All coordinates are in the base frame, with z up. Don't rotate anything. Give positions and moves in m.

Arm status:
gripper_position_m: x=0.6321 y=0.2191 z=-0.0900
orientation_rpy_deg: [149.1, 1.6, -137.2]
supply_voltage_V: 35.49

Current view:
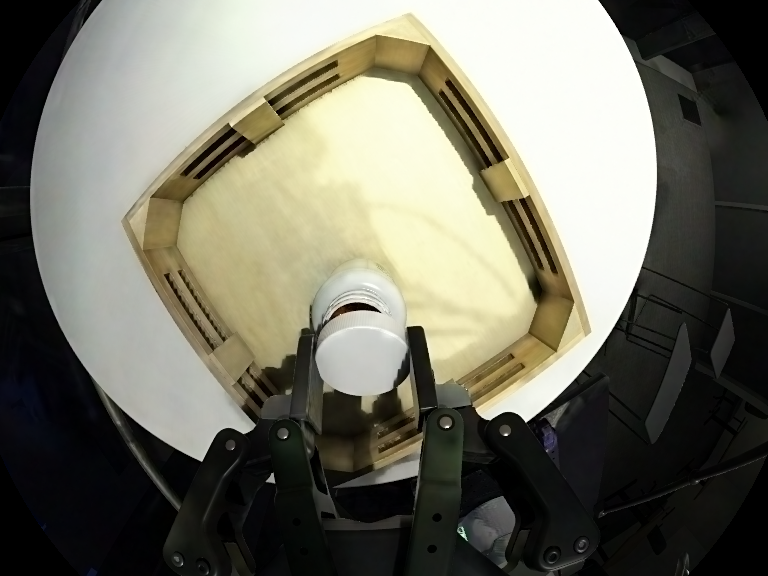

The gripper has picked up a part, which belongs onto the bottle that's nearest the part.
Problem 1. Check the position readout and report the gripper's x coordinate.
0.6321 m
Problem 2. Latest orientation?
[149.1, 1.6, -137.2]
